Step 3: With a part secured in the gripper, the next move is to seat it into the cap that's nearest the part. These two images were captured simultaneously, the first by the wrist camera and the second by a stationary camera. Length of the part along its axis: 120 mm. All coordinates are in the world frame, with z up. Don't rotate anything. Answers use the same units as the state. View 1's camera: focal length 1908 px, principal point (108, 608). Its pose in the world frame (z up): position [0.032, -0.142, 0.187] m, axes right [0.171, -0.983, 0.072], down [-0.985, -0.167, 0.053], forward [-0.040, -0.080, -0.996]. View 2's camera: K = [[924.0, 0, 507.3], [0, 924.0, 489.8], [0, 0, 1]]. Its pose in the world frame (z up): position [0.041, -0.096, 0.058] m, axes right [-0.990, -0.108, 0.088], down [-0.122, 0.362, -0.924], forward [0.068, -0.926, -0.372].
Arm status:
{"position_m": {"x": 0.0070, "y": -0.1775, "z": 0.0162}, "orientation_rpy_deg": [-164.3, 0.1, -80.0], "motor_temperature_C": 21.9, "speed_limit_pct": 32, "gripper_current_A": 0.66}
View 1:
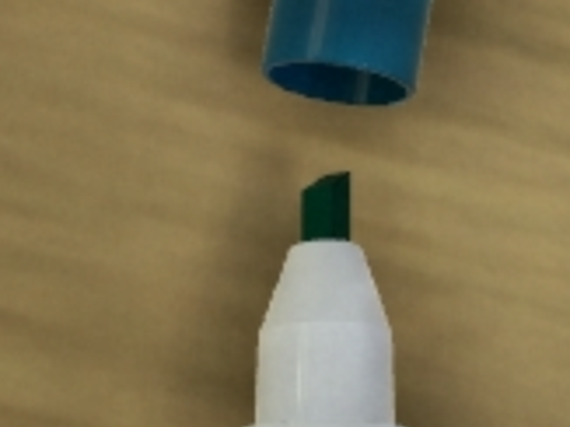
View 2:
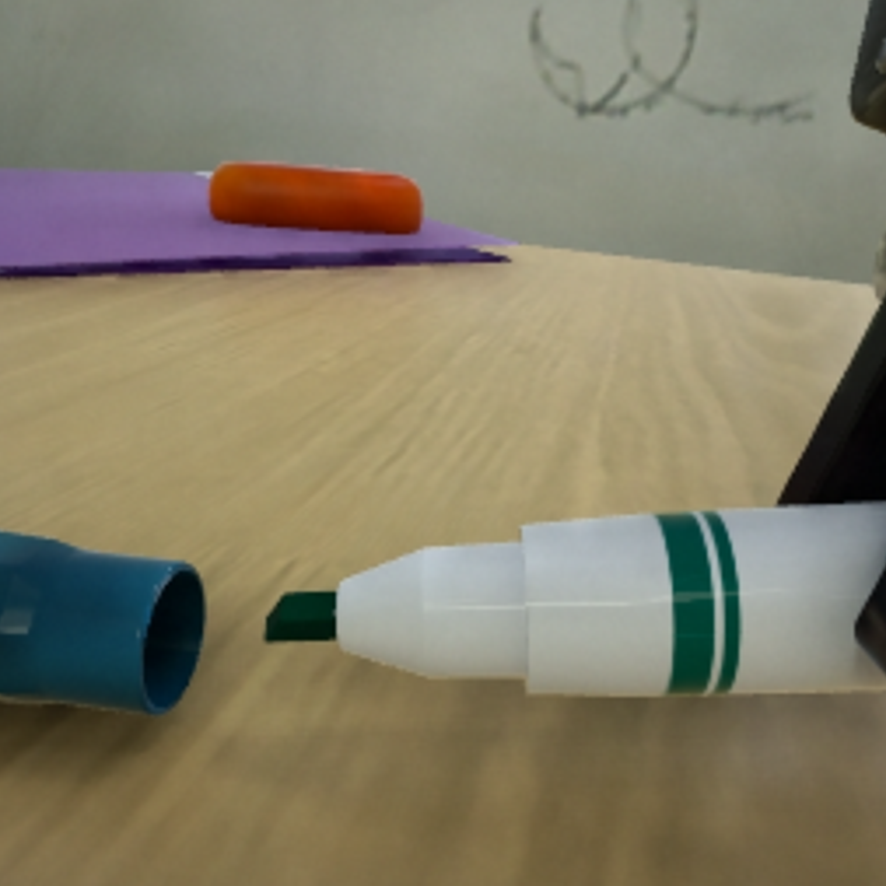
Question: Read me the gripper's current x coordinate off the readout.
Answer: 0.0070
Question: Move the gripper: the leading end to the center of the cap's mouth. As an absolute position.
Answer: {"x": 0.0154, "y": -0.1772, "z": 0.0134}
